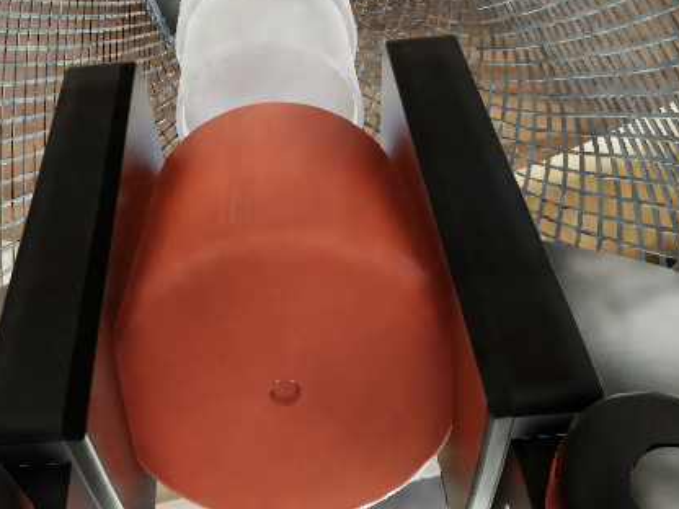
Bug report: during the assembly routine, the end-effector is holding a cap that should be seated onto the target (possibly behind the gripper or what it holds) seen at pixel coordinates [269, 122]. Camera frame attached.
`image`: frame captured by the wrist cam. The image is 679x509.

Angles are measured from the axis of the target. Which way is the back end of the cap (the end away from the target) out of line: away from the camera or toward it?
Toward it
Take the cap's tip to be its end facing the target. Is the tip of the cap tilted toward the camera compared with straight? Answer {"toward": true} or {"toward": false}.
{"toward": false}
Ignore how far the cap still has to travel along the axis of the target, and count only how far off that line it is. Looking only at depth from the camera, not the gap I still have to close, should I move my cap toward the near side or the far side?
Toward the near side.
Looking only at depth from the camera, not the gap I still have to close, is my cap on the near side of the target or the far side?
It's on the far side.
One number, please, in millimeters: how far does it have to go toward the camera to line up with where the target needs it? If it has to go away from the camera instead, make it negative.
+1 mm
